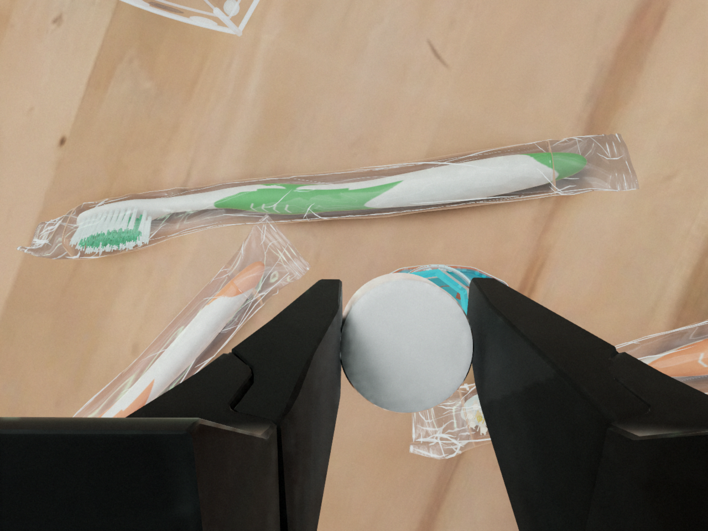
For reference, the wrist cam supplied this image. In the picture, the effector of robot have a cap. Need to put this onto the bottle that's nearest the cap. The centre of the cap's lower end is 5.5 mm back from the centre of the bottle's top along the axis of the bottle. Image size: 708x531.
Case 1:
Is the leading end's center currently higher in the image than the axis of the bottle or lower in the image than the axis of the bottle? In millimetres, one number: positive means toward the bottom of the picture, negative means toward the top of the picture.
4
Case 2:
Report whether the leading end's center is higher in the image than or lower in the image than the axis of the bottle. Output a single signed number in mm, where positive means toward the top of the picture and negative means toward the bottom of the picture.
-4
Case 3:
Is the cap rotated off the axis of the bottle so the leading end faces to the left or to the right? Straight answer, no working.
left
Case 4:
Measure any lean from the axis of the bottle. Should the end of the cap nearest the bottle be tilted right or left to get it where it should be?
right
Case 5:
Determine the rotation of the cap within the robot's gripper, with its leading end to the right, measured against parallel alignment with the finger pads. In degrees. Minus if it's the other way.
0.4
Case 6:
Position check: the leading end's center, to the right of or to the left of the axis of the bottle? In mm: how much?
5 mm left
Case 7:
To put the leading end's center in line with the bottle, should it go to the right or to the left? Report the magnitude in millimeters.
5 mm right
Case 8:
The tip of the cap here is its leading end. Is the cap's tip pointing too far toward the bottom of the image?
No
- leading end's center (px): (399,332)
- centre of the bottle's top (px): (427,312)
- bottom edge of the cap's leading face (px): (399,392)
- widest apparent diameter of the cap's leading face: 120 px
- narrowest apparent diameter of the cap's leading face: 119 px
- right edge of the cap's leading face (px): (460,332)
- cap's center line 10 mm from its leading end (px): (403,339)
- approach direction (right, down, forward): [0.23, 0.03, 0.97]
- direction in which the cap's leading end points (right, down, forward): [0.02, -0.01, 1.00]
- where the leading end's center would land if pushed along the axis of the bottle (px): (404,330)
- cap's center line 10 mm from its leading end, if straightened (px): (390,337)
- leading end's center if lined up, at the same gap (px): (423,314)
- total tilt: 12.5°
